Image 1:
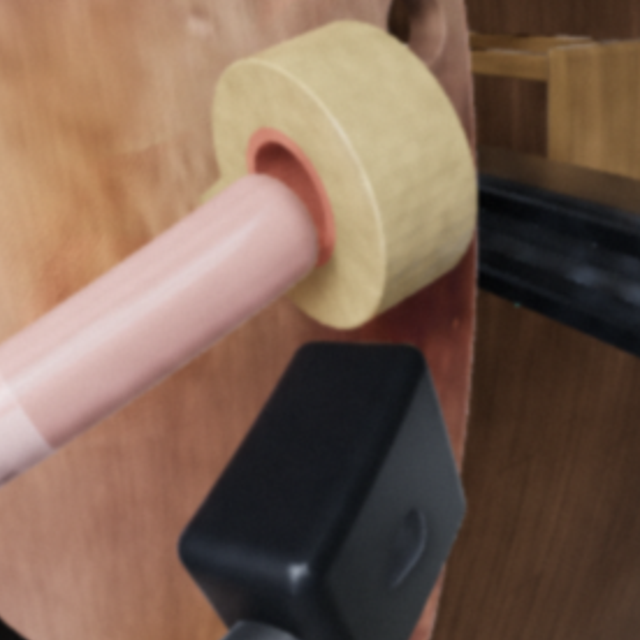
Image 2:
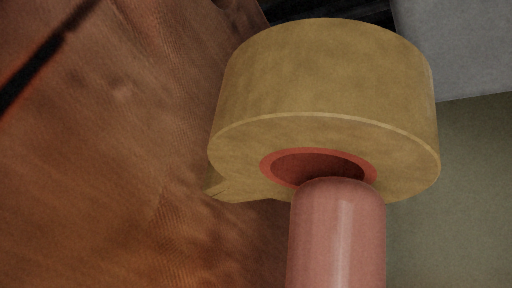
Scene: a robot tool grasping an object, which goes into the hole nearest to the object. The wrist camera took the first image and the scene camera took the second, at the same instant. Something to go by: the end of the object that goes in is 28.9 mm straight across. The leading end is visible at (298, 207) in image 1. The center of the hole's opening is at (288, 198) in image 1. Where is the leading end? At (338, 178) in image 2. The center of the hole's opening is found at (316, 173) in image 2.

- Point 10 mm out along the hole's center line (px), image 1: (257, 213)
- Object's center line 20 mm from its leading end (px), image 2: (335, 242)
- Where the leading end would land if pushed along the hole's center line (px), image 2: (338, 171)
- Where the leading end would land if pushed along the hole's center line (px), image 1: (305, 204)
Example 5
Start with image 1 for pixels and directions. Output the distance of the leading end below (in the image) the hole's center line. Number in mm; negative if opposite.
3.2
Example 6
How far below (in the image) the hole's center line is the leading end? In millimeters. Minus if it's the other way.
3.2
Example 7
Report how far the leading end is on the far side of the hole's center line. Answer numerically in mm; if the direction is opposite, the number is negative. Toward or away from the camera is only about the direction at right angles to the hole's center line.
-6.9
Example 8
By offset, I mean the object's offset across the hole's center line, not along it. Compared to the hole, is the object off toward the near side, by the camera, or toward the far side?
Toward the near side, 6.9 mm.
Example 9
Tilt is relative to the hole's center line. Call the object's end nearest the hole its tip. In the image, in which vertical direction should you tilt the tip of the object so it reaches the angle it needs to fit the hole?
Down
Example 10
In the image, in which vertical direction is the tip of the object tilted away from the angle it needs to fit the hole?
Up
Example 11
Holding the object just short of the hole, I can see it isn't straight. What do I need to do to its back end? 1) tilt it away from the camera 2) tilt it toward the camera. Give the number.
2
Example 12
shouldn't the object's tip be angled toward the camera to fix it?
no
